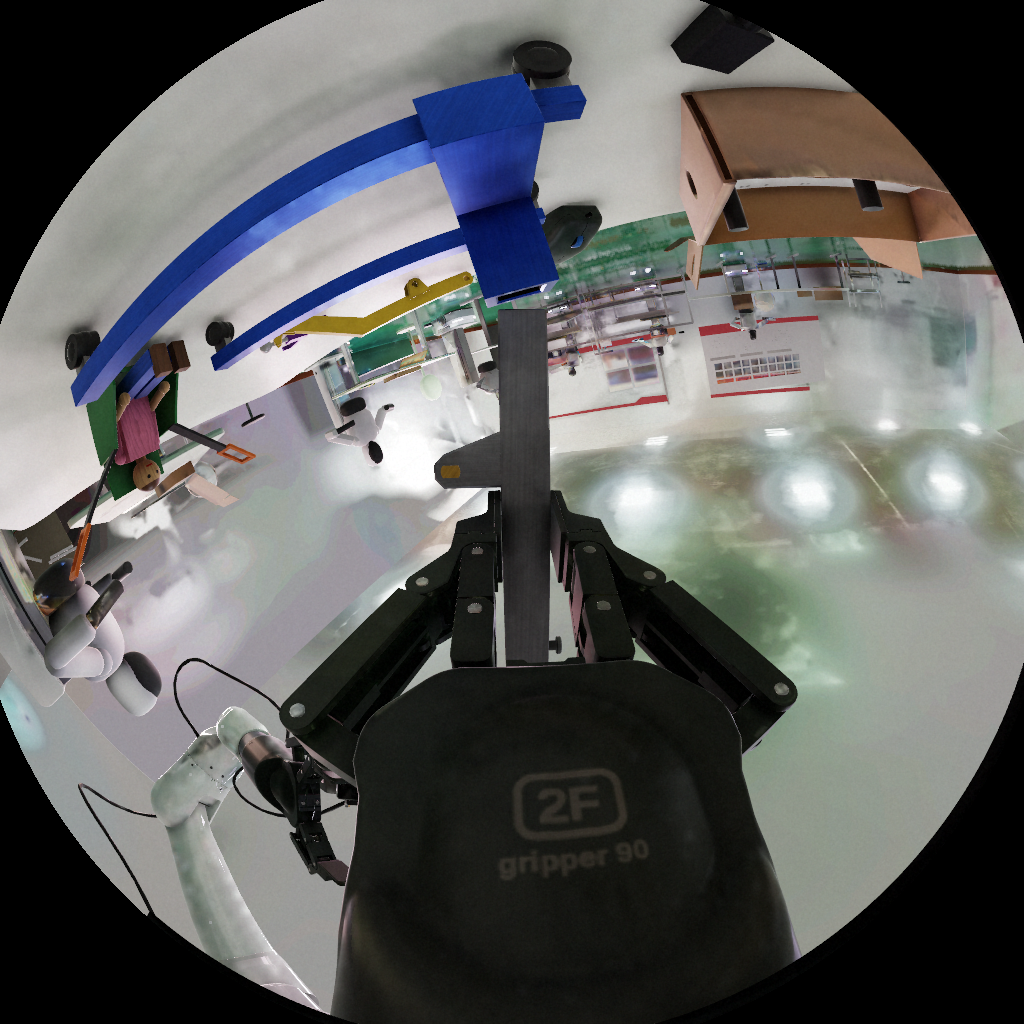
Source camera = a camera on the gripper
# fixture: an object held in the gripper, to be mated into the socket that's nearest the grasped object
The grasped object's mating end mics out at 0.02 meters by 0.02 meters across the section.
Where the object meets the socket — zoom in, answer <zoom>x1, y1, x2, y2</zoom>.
<zoom>410, 210, 650, 450</zoom>
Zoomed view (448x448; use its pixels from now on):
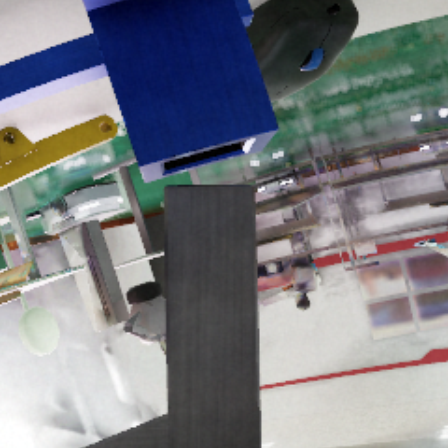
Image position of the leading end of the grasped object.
[207, 198]
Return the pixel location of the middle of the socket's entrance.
[206, 157]
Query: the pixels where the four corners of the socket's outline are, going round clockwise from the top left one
[162, 163], [253, 138], [244, 152], [164, 174]
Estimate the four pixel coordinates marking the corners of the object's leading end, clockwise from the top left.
[163, 184], [255, 183], [246, 211], [165, 211]
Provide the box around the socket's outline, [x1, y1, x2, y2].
[162, 138, 253, 174]
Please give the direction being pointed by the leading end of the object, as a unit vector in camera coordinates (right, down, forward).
[-0.02, -0.98, -0.18]
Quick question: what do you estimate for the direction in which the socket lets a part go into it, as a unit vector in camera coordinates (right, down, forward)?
[-0.29, -0.87, -0.40]
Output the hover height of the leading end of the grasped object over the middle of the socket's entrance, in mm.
10.5
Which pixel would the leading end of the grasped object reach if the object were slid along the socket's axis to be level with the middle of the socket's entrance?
[194, 157]
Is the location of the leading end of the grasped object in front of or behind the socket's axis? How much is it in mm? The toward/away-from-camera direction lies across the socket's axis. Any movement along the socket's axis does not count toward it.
Can't tell exactly from this view: somewhere between 16.0 mm in front and 1.0 mm in front. A closer look or another angle would help.
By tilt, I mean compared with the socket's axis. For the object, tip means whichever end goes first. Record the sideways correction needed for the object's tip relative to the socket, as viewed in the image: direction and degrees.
Left, 14°
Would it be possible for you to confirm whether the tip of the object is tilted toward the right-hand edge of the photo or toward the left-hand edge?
It is tilted toward the right-hand edge.
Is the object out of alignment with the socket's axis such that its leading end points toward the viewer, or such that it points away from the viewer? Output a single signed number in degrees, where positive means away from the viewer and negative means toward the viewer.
16
